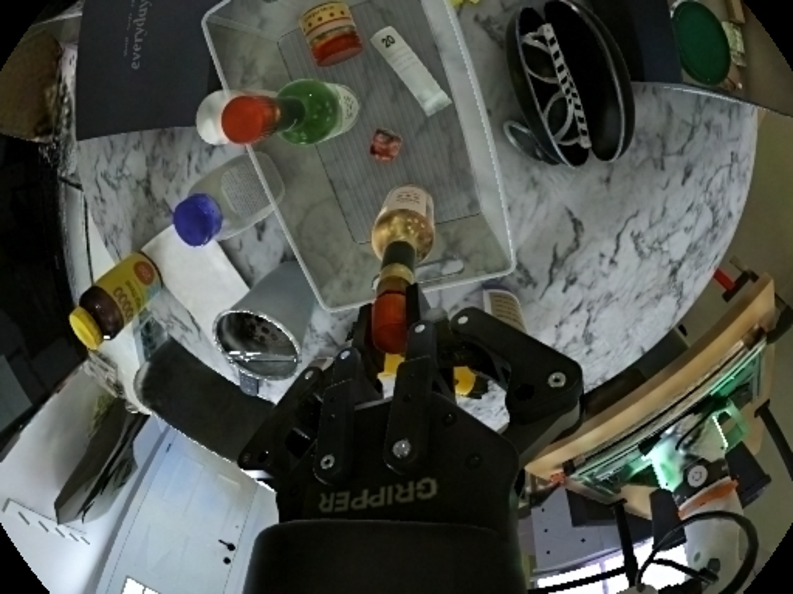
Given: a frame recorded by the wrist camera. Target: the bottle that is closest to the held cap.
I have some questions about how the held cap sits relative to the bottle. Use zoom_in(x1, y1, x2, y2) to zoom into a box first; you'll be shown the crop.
zoom_in(320, 210, 480, 370)
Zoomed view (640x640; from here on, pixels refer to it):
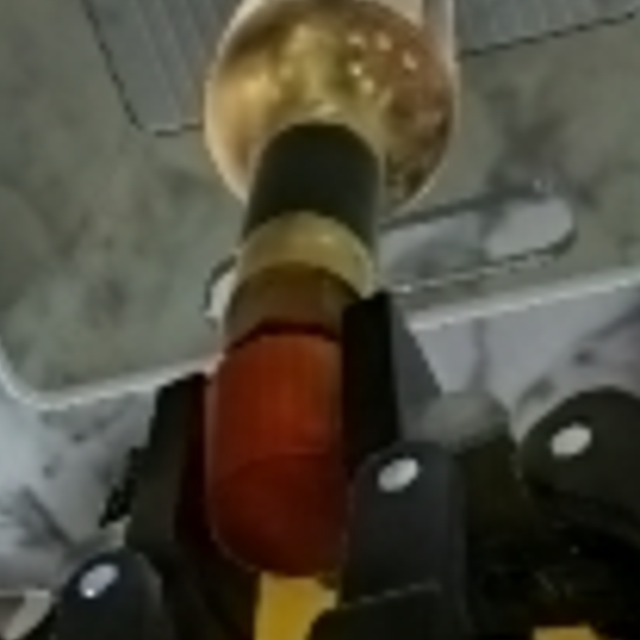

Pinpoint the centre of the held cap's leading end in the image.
(293,401)

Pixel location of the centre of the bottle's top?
(292,375)

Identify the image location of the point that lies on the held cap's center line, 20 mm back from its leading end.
(290,504)

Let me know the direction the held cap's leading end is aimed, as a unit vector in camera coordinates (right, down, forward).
[0.01, -0.59, 0.81]

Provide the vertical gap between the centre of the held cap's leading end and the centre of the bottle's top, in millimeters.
2 mm

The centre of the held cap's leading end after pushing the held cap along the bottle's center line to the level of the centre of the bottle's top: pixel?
(294,393)

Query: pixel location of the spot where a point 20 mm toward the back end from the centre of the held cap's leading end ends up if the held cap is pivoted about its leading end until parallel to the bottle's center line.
(279,499)

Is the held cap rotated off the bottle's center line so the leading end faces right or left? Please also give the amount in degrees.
left, 4°

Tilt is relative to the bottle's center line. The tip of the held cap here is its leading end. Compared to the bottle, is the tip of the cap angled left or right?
Left.

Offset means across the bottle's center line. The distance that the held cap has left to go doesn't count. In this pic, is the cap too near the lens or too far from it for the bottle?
Too far

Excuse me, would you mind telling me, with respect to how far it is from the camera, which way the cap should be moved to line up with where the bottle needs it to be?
Nearer the camera
